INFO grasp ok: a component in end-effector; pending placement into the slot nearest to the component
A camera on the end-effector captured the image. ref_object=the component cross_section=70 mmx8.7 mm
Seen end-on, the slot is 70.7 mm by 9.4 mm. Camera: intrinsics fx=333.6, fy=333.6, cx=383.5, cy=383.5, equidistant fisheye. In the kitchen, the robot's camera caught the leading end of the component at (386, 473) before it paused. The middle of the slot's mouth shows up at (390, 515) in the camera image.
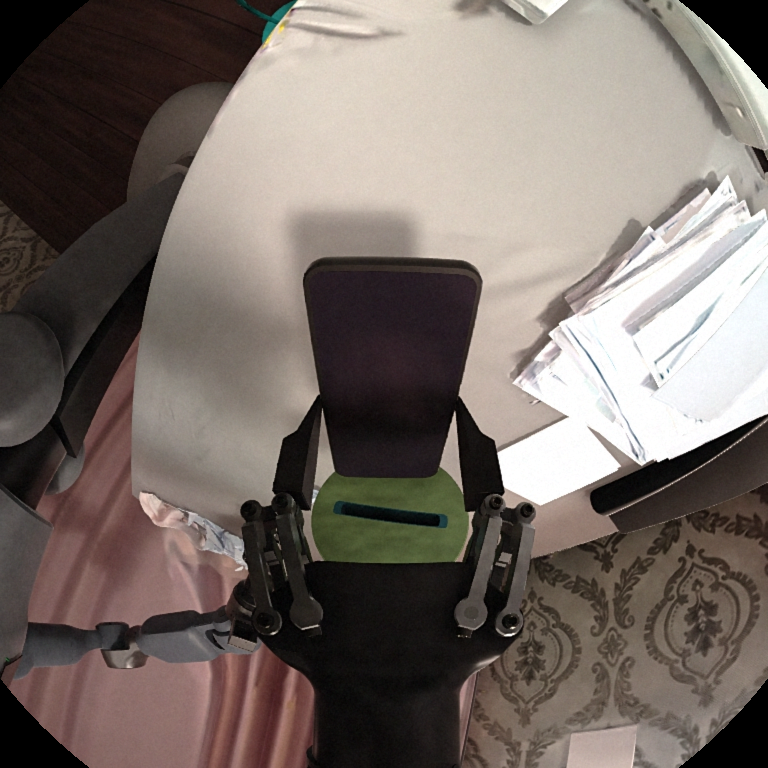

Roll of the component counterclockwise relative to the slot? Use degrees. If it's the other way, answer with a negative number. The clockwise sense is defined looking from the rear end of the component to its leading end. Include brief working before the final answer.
Across its leading end, its midline runs from (341, 472) to (430, 473)
Matched to the slot, that would run from (342, 467) to (430, 479)
So it's rolled about 9° counterclockwise
Answer: 9

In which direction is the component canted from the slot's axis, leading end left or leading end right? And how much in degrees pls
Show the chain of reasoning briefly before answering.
Leading end at (386, 473)
50 mm back along its center line: (387, 430)
If it were straight, that would be at (385, 429)
The difference has a component of 2.4 px right
At about 1.75 px/mm, that's 2.4 / 1.75 = 1.4 mm
Its rear end leans asin(1.4 / 50) = 2° that way, so its leading end points left
Answer: Left, 2°

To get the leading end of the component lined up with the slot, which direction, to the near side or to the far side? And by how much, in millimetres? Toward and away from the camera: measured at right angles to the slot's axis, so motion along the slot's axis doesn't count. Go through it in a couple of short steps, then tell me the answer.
Leading end at (386, 473), slot at (390, 515)
Gap along the axis ≈ 21.3 mm
Pushed straight in, it lands at (386, 488)
Its miss has a component of 27.1 px to the far side
Scale that way ≈ 1.22 px/mm
Offset = 27.1 / 1.22 = 22.2 mm
Answer: Near side, 22.2 mm

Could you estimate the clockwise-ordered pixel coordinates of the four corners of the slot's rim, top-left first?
(342, 502), (440, 514), (439, 526), (340, 513)

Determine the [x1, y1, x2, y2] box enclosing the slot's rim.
[340, 502, 440, 526]

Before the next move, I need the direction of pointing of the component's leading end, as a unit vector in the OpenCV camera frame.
[-0.01, 0.71, 0.70]
